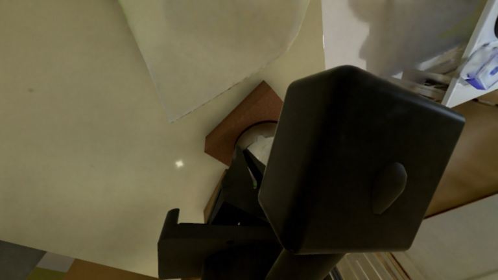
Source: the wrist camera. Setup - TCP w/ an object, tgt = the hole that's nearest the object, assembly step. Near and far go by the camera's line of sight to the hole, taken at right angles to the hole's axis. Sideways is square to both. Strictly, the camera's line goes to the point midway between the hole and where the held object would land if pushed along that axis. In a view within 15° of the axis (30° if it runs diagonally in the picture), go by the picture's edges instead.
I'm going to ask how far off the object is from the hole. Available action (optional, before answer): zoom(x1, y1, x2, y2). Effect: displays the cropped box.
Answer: zoom(190, 70, 320, 200)
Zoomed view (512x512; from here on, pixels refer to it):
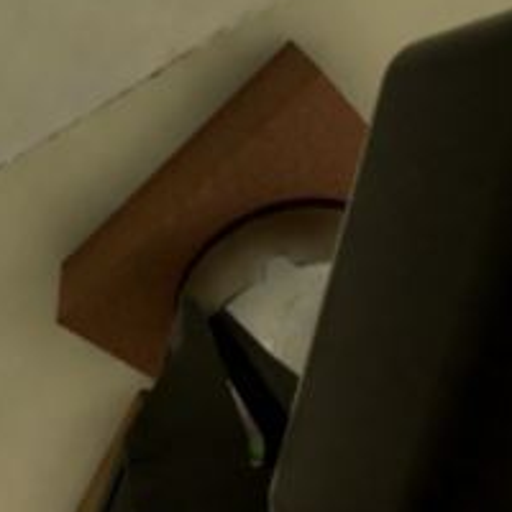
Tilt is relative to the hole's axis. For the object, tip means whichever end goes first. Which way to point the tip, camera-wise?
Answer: Toward the camera.
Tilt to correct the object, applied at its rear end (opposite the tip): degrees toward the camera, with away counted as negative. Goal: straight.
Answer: -3°
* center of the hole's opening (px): (293, 303)
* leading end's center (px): (296, 313)
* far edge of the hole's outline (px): (324, 378)
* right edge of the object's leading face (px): (410, 268)
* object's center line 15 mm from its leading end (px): (307, 341)
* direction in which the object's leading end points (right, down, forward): [-0.14, -0.55, 0.83]
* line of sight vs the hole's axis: 42°
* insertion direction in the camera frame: [-0.18, -0.57, 0.80]
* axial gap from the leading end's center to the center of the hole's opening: 5.3 mm
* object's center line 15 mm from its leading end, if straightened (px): (308, 343)
